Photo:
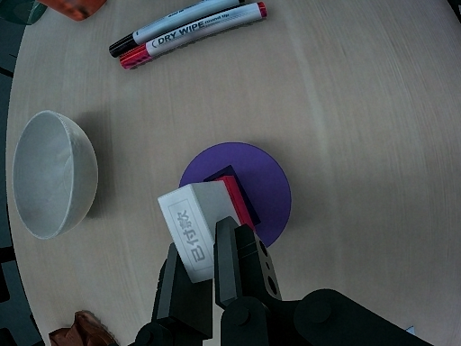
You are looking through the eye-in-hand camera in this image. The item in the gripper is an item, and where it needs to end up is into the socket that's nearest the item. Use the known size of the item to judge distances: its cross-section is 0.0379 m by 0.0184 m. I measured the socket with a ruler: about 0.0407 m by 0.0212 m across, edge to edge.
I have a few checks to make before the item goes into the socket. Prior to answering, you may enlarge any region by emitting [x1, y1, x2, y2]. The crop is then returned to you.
[150, 140, 320, 310]
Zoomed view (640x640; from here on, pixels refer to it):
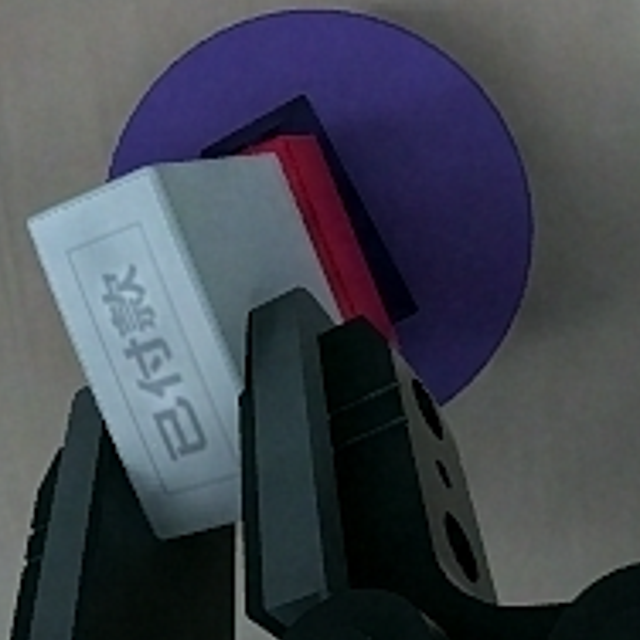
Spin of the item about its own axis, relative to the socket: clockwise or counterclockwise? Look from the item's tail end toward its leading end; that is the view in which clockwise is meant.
clockwise
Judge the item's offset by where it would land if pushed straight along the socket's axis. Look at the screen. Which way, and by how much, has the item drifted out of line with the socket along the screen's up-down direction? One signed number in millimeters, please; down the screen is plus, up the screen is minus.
+4.9 mm
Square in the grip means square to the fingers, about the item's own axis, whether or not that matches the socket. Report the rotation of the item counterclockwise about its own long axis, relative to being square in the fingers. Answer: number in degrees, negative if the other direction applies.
-5.5
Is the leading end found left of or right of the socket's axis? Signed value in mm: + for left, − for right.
-0.8
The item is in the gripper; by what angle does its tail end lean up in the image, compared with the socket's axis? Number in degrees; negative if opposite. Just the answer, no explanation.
-1.7
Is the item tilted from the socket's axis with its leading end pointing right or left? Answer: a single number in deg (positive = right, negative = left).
-0.4
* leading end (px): (306, 262)
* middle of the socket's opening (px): (305, 230)
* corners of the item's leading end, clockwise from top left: (213, 175), (314, 133), (402, 350), (298, 386)
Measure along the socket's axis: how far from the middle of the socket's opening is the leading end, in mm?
Can't tell exactly when looking along the axis: about 0 to 15 mm. A look from the side would help.
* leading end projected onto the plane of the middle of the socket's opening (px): (310, 260)
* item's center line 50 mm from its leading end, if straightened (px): (204, 314)
